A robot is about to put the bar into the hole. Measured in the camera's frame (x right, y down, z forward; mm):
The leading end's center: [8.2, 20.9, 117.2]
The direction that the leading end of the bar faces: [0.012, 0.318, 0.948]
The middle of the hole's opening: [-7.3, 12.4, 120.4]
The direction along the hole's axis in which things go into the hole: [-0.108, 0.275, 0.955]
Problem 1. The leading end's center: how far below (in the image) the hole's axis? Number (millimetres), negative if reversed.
+9.1
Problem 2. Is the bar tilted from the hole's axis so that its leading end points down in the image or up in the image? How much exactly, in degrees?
down, 2 degrees
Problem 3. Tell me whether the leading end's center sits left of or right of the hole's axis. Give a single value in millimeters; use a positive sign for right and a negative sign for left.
+15.3
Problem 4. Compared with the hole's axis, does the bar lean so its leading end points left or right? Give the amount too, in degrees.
right, 7 degrees
